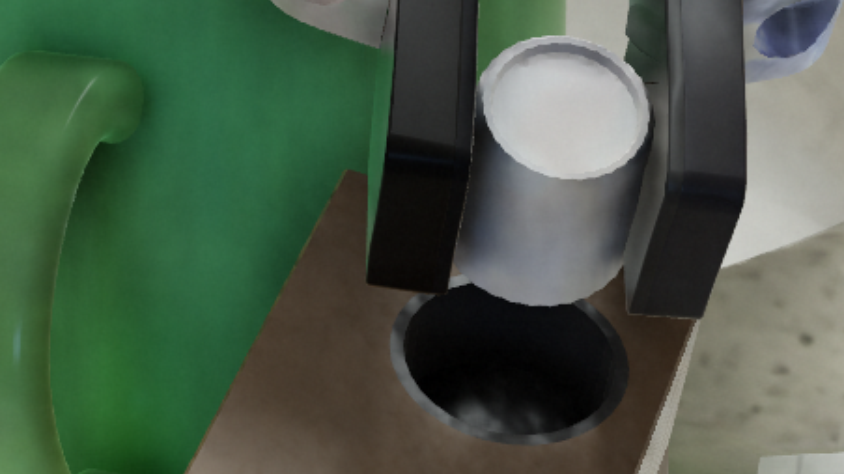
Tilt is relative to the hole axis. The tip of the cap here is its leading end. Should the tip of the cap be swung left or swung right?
It should be swung right.
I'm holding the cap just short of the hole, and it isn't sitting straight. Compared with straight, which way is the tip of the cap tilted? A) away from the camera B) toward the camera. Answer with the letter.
A
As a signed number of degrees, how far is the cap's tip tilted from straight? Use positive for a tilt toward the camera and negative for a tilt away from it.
-16°
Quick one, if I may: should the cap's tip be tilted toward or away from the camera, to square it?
Toward
